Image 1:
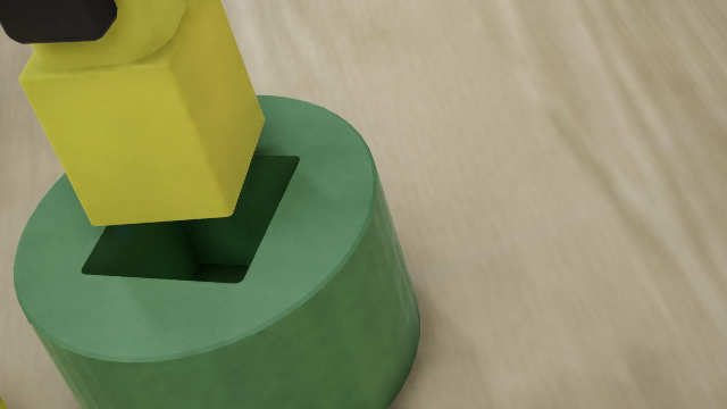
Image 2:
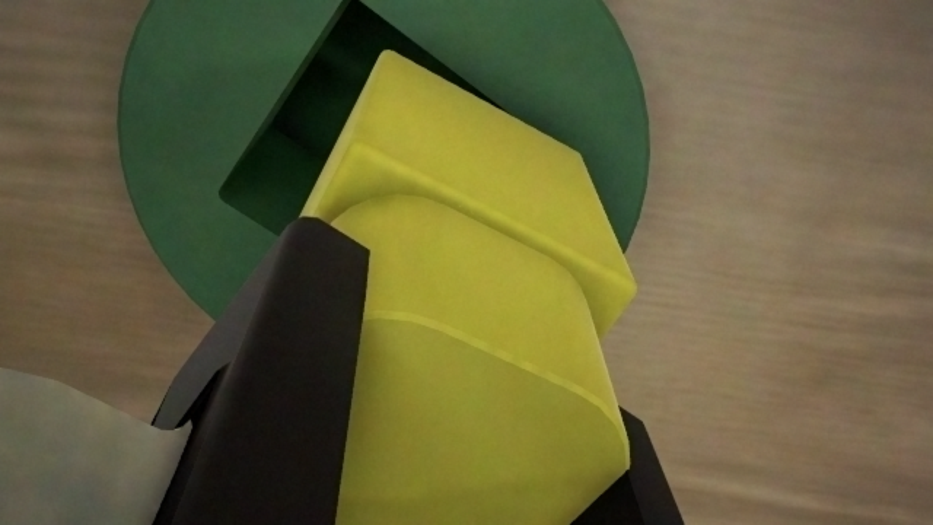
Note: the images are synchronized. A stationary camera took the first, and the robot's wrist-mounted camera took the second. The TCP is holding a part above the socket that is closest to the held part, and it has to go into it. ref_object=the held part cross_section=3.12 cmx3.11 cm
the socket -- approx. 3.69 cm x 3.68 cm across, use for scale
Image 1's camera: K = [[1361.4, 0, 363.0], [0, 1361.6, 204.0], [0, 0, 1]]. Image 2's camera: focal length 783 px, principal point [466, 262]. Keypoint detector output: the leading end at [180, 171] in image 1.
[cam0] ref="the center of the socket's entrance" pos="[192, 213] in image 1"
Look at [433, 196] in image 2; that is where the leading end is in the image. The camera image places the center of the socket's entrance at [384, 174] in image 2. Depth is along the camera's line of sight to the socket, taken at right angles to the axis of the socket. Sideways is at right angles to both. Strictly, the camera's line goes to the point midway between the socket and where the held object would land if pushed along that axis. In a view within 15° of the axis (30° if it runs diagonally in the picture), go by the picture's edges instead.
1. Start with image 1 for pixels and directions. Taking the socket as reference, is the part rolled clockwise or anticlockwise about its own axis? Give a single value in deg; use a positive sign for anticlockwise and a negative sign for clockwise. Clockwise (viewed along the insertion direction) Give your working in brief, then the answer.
Across its leading end, its midline runs from [112, 177] to [250, 165]
Matched to the socket, that would run from [116, 170] to [247, 172]
So it's rolled about 8° anticlockwise
Answer: 8
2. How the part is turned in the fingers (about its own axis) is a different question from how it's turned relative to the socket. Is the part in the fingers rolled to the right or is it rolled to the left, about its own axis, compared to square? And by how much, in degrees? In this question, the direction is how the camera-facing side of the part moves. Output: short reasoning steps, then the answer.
Across its leading end, its midline runs from [112, 177] to [250, 165]
Square in the fingers, that would run from [116, 170] to [247, 172]
So it's rolled about 8° to the right
Answer: 8° right
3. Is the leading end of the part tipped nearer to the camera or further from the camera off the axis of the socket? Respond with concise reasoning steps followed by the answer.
If it were straight, the part would be seen about 53° from end-on
It's seen about 55° from end-on
Its rear end leans 55 - 53 = 2° further from the camera, so its leading end points nearer to the camera
Answer: nearer
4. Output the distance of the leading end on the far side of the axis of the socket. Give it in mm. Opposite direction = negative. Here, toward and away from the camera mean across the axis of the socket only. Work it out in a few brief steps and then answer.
Image 1: leading end at [180, 171], socket at [192, 213]
Image 2: leading end at [433, 196], socket at [384, 174]
Let g be the gap along the axis, d the offset away from image 1's camera, and s the offset to the right in image 1
s ≈ 1.3 mm
In image 1 it looks 9.1 mm out along the axis: 0.78 g + 0.63 d = 9.1
In image 2 it looks 7.6 mm across the axis (right is positive): 0.95 d + 0.32 s = 7.6
Solving: g = 5.6 mm, d = 7.6 mm
Answer: 7.6
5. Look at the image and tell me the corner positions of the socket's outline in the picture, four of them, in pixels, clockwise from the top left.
[149, 152], [301, 156], [241, 284], [78, 274]
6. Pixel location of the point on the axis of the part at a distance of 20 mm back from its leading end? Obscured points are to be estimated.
[147, 96]
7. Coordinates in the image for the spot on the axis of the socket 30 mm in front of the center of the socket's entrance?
[143, 102]
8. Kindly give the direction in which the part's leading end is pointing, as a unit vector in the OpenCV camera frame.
[0.24, 0.74, 0.63]
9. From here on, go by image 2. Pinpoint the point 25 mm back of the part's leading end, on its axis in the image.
[429, 280]
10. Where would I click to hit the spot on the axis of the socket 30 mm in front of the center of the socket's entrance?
[357, 268]
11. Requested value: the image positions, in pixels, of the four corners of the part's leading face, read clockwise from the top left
[384, 45], [585, 154], [475, 322], [289, 235]
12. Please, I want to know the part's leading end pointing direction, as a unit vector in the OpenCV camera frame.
[-0.02, -0.46, 0.89]
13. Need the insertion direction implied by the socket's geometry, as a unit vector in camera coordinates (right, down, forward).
[0.01, -0.46, 0.89]
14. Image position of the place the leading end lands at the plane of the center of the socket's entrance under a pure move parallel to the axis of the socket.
[435, 181]
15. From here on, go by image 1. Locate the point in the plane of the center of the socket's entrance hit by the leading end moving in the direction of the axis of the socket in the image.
[188, 190]
